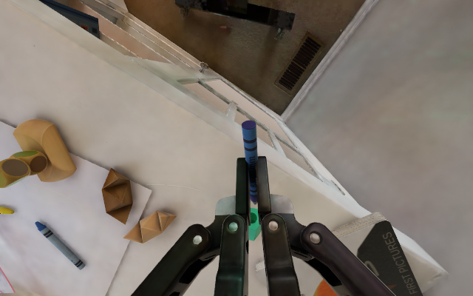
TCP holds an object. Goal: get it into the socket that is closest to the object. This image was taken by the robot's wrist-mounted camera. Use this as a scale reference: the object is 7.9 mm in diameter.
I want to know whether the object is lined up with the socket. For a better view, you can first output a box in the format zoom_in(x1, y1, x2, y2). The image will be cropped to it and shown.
zoom_in(190, 170, 290, 270)
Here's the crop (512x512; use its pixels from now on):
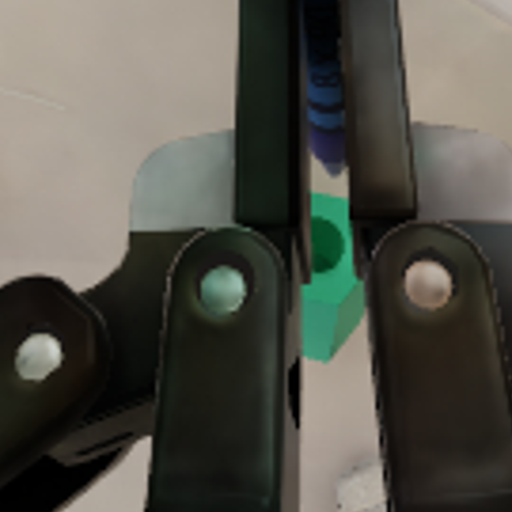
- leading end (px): [335, 171]
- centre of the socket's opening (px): [316, 244]
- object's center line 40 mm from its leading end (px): [323, 28]
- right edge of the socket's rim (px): [344, 249]
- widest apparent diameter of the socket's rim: 57 px
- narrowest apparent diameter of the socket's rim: 55 px
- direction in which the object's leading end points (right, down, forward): [0.11, 0.70, 0.71]
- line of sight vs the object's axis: 28°
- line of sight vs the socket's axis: 19°
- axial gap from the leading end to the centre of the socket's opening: 36 mm
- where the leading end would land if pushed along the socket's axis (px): [325, 244]
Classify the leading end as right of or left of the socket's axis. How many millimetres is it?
right, 2 mm
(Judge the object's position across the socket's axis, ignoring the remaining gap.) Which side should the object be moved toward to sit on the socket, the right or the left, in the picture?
left
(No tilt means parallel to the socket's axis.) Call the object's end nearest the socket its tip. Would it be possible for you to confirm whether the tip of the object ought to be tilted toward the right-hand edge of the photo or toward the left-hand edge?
It ought to be tilted toward the left-hand edge.
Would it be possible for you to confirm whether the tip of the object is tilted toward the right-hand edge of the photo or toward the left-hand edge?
It is tilted toward the right-hand edge.
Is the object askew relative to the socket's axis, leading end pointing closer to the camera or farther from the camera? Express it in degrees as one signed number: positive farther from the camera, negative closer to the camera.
-5
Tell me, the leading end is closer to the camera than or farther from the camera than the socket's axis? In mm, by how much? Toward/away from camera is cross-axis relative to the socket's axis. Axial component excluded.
0 mm
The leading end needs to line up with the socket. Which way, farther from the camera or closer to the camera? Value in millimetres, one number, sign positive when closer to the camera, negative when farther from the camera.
0
